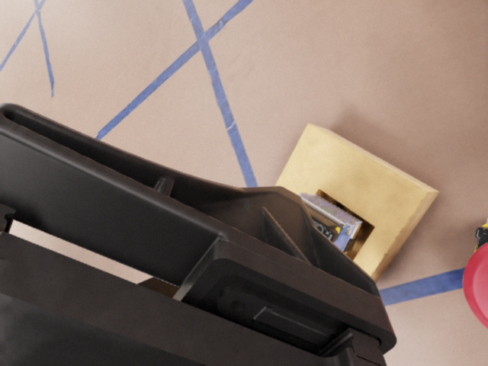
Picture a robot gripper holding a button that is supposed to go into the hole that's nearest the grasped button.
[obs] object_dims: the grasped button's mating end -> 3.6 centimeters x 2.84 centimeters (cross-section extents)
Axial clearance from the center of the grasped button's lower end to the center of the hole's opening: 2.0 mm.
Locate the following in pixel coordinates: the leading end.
(329, 228)
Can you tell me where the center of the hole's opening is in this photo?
(331, 229)
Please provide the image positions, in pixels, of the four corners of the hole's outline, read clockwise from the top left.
(318, 188), (375, 226), (345, 272), (294, 231)
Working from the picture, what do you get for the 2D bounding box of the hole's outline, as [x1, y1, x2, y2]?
[294, 188, 375, 272]
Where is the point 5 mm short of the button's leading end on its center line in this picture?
(324, 229)
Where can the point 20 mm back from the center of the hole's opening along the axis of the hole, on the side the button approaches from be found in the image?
(316, 232)
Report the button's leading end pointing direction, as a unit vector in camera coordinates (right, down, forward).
[0.66, 0.02, 0.75]
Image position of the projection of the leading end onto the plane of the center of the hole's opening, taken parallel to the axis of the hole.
(330, 228)
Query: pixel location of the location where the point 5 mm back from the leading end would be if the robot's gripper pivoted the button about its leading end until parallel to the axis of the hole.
(325, 229)
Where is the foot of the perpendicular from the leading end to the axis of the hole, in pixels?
(330, 229)
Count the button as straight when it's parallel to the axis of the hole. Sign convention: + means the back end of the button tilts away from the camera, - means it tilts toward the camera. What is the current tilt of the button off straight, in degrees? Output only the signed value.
+4
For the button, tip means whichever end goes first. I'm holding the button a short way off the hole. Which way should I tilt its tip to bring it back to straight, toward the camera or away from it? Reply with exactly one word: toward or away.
away
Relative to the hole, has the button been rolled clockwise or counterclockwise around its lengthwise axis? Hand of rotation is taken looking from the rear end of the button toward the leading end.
counterclockwise
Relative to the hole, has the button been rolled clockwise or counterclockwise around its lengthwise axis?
counterclockwise
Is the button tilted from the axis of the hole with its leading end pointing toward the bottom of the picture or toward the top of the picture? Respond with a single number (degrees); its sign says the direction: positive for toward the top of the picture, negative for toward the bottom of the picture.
-1
